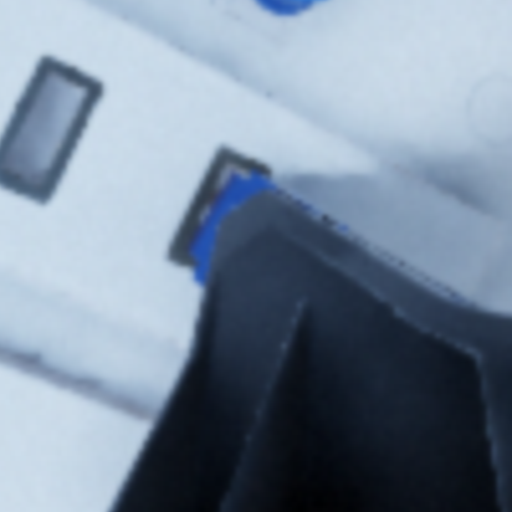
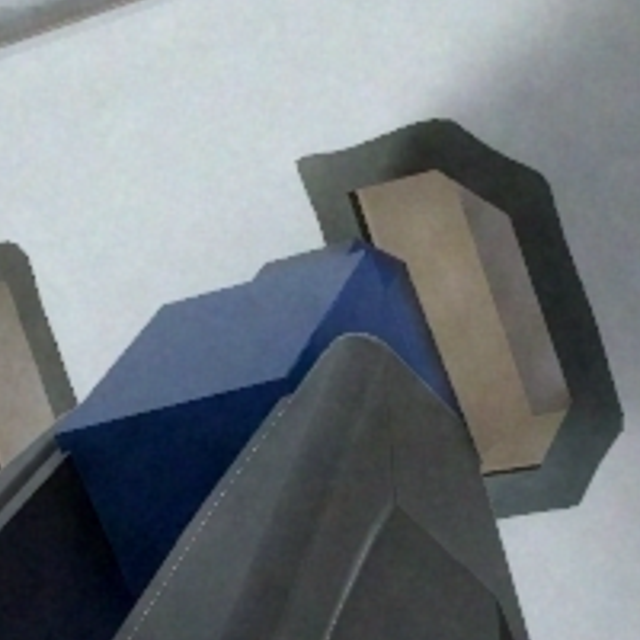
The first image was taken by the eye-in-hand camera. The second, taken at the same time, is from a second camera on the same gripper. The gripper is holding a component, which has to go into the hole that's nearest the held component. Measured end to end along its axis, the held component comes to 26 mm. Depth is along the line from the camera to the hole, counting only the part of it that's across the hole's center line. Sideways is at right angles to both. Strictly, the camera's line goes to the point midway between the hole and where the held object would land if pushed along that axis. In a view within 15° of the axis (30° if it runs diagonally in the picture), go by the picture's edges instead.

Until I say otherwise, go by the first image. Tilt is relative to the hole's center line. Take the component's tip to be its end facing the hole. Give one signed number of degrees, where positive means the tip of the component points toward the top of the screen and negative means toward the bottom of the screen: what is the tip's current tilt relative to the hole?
14
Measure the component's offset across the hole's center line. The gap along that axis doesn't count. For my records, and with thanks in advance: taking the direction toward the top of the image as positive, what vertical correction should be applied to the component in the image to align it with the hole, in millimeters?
-1 mm
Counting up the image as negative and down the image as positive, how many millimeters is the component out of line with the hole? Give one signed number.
-1 mm
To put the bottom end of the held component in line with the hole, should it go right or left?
right
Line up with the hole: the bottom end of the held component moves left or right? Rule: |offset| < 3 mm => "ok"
ok
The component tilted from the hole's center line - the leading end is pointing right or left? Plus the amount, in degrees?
9° left
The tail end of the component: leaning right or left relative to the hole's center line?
right
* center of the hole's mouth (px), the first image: [228, 218]
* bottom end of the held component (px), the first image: [226, 218]
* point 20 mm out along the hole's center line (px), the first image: [255, 229]
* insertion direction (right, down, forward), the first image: [-0.31, -0.08, 0.95]
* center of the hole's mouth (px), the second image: [467, 326]
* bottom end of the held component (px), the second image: [378, 378]
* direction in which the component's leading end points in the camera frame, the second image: [0.33, -0.31, 0.89]
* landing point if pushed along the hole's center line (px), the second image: [439, 337]
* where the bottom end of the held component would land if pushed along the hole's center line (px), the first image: [217, 215]
